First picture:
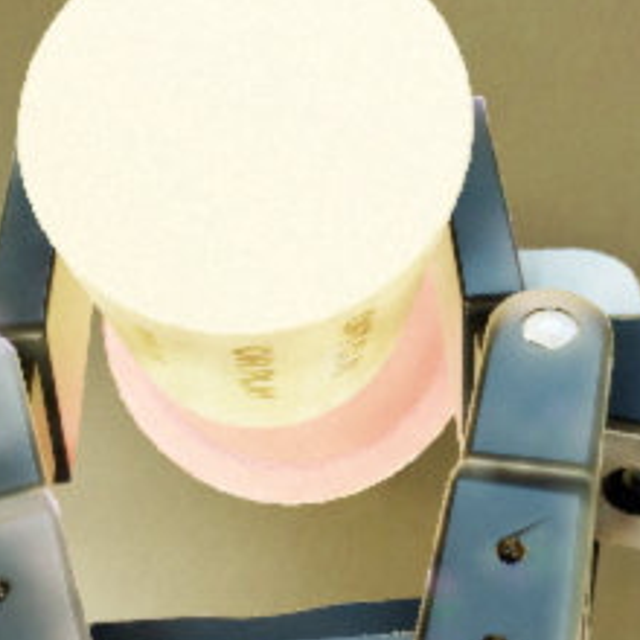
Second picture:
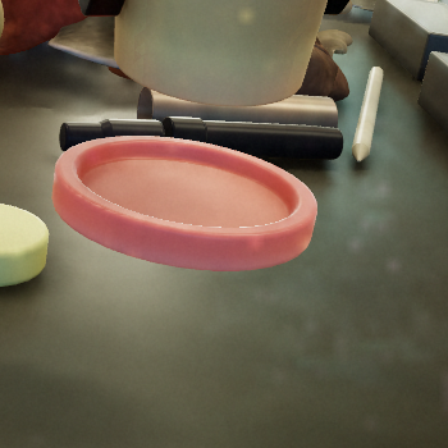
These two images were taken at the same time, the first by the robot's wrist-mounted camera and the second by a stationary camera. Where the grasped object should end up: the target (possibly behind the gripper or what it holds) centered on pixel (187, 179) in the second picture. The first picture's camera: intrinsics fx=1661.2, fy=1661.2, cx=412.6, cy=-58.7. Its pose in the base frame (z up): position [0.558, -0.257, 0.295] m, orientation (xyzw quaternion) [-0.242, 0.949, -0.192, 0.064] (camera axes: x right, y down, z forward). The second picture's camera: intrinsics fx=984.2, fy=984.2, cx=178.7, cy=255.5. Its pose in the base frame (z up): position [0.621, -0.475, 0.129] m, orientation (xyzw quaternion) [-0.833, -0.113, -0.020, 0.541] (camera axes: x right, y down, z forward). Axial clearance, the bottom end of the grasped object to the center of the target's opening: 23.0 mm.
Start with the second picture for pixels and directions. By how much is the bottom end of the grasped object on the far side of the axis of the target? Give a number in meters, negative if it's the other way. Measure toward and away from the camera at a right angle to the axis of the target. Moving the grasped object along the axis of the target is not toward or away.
0.0026

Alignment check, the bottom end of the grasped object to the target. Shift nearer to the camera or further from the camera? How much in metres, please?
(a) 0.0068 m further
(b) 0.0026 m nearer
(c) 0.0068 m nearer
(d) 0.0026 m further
b

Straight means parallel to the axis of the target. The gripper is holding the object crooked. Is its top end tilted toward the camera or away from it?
toward

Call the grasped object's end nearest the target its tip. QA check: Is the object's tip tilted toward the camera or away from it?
The tip is tilted 8° away from the camera.
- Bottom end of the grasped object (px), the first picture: (265, 281)
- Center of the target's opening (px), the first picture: (293, 299)
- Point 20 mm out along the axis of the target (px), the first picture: (278, 268)
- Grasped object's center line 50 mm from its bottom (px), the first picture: (247, 120)
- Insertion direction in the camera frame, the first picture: [0.03, 0.40, 0.92]
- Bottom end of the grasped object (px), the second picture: (208, 67)
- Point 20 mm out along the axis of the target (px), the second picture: (203, 85)
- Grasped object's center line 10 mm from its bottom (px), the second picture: (216, 18)
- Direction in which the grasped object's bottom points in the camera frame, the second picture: [-0.13, 0.83, 0.54]
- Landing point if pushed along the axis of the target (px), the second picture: (190, 175)
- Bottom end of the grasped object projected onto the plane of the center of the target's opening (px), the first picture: (282, 315)

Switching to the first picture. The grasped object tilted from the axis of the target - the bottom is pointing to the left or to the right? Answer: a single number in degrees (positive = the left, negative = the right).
4
